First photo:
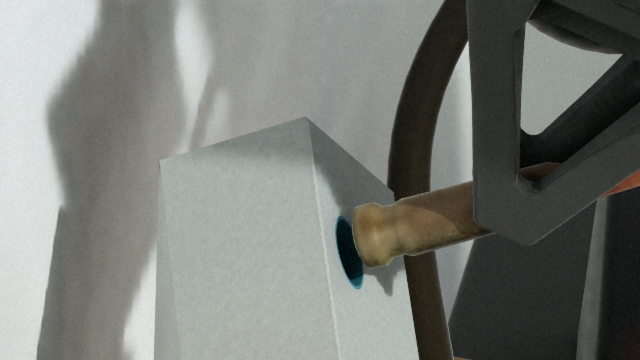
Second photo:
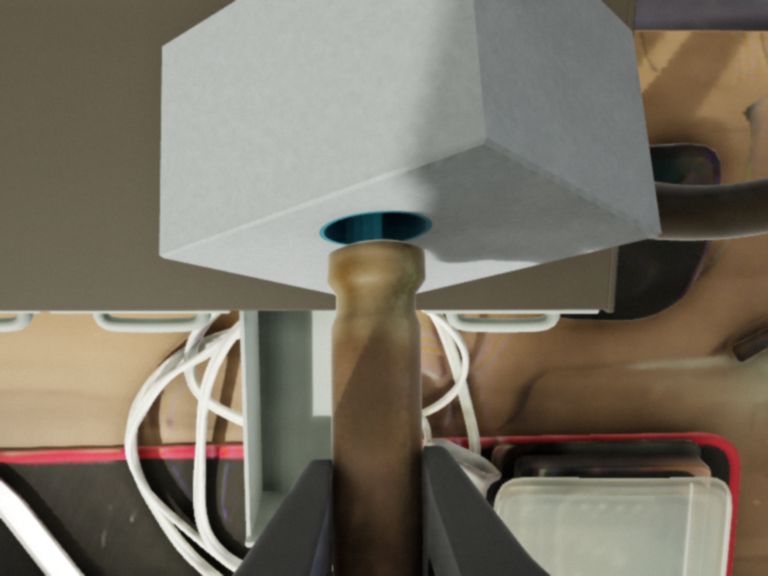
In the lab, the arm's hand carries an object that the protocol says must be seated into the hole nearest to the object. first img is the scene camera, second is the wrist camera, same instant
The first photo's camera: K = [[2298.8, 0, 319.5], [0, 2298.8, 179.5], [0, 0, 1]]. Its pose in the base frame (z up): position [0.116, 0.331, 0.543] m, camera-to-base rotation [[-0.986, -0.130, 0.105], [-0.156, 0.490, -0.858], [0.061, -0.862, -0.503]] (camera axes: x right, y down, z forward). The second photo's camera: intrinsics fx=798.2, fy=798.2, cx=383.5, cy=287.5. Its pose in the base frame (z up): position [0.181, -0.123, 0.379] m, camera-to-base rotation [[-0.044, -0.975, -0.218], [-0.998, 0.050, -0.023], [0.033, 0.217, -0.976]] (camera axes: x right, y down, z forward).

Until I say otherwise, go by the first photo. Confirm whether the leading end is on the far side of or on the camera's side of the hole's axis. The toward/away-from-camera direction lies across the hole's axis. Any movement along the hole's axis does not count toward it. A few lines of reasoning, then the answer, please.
The first photo: leading end at [359, 238], hole at [349, 252]
The second photo: leading end at [375, 248], hole at [375, 229]
Let g be the gap along the axis, d the offset away from the first photo's camera, and s the offset downward in the first photo
s ≈ -2.5 mm
In the first photo it looks 3.2 mm out along the axis: 0.95 g + 0.31 d = 3.2
In the second photo it looks -0.1 mm across the axis (right is positive): 0.88 d - 0.47 s = -0.1
Solving: g = 3.8 mm, d = -1.4 mm
So: camera's side

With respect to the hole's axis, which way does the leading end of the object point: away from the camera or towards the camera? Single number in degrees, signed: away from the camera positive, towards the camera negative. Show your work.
Leading end at [359, 238]
20 mm back along its center line: [439, 217]
If it were straight, that would be at [439, 216]
The difference has a component of 0.0 px towards the camera
At about 1.19 px/mm, that's 0.0 / 1.19 = 0.0 mm
Its rear end leans asin(0.0 / 20) = 0° that way
So: 0

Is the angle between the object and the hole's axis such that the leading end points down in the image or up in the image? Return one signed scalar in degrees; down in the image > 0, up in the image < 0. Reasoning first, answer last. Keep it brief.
Leading end at [359, 238]
20 mm back along its center line: [439, 217]
If it were straight, that would be at [439, 216]
The difference has a component of 1.5 px down in the image
At about 4.33 px/mm, that's 1.5 / 4.33 = 0.3 mm
Its rear end leans asin(0.3 / 20) = 1° that way, so its leading end points up in the image
So: -1
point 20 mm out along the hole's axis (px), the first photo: [428, 230]
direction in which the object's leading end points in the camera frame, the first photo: [-0.91, 0.25, 0.32]
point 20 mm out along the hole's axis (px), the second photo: [382, 358]
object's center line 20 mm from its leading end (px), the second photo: [381, 382]
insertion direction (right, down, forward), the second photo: [-0.05, -0.97, 0.24]
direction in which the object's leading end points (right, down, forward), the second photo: [-0.04, -0.97, 0.22]
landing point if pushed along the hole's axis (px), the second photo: [374, 223]
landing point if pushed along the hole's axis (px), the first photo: [344, 243]

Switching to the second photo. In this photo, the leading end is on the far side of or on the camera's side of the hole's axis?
camera's side

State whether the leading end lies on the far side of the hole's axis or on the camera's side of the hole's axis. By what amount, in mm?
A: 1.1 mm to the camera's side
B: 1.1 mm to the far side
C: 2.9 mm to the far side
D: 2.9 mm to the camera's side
D

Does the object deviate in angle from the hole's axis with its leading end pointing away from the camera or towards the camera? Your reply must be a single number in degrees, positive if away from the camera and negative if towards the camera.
-1
